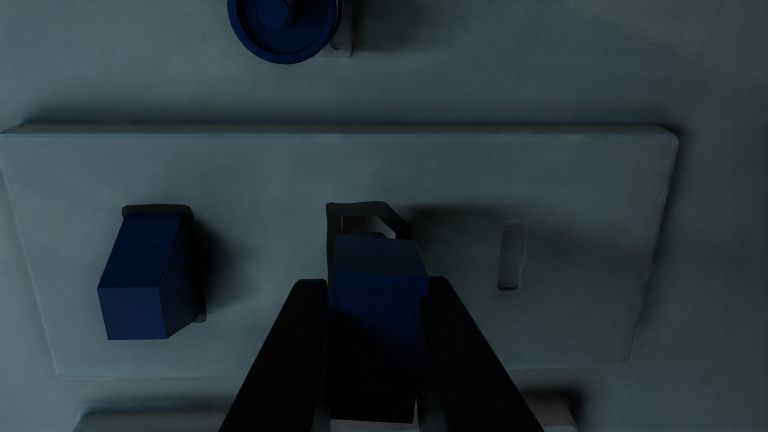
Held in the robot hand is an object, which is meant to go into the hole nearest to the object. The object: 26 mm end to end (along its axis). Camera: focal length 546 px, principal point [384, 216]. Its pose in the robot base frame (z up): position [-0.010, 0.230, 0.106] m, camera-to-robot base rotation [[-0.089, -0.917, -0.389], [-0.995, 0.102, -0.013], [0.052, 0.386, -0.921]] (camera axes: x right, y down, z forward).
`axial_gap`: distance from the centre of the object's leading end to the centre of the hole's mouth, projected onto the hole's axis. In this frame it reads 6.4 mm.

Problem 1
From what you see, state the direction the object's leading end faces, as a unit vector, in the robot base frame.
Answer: [-0.14, 0.01, -0.99]
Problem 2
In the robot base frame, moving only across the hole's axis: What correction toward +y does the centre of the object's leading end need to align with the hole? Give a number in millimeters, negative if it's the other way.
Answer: -0.3
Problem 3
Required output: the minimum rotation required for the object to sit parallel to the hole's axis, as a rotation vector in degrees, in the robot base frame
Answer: [0, -8, 0]
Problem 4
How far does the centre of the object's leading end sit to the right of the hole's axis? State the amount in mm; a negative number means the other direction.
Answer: -0.3
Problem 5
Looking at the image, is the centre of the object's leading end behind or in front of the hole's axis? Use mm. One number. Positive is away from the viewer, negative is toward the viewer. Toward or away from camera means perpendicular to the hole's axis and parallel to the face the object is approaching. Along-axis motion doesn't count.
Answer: -0.3
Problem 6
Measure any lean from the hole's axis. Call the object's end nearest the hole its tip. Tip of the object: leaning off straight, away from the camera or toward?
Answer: Away
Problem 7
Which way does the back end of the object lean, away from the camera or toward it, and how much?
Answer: Toward the camera, 8 degrees.
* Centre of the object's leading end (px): [367, 276]
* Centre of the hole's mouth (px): [368, 261]
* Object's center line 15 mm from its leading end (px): [369, 313]
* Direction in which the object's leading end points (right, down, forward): [-0.05, -0.26, 0.97]
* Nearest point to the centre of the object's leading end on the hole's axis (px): [369, 278]
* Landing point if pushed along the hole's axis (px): [366, 259]
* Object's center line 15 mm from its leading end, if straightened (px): [370, 325]
